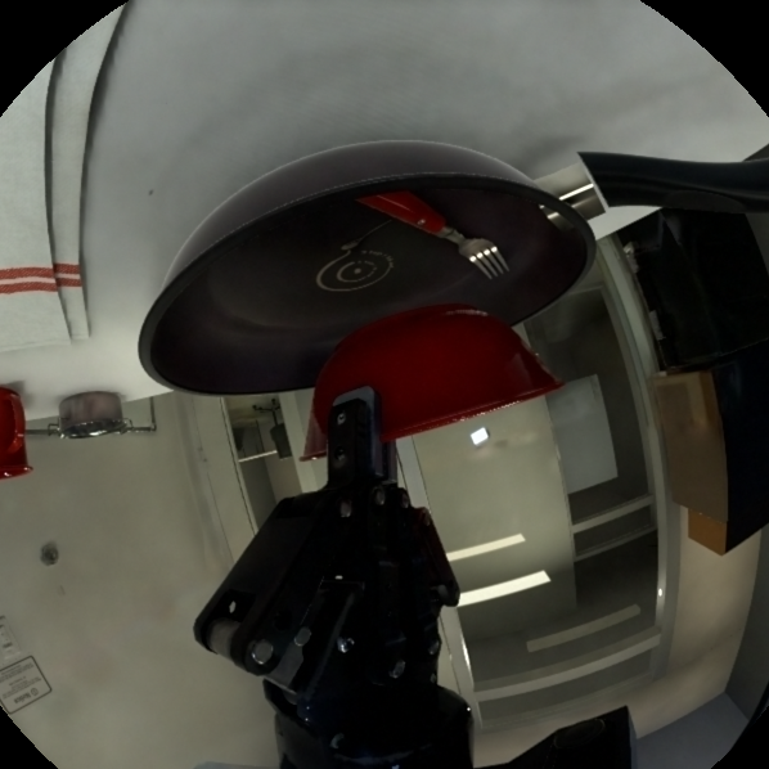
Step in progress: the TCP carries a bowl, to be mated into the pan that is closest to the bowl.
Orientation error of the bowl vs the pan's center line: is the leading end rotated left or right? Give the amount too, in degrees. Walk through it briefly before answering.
Leading end at [407, 335]
50 mm back along its center line: [430, 413]
If it were straight, that would be at [429, 414]
The difference has a component of 1.3 px right
At about 1.66 px/mm, that's 1.3 / 1.66 = 0.8 mm
Its tail end leans asin(0.8 / 50) = 1° that way, so its leading end points left
Final answer: 1 degree left
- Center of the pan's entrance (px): [377, 336]
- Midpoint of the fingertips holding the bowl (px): [361, 397]
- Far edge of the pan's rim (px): [392, 369]
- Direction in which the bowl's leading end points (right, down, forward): [-0.27, -0.96, 0.06]
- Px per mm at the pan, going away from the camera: 0.4
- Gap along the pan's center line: 13.1 mm
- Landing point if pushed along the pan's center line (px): [401, 316]
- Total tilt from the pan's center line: 1 degree
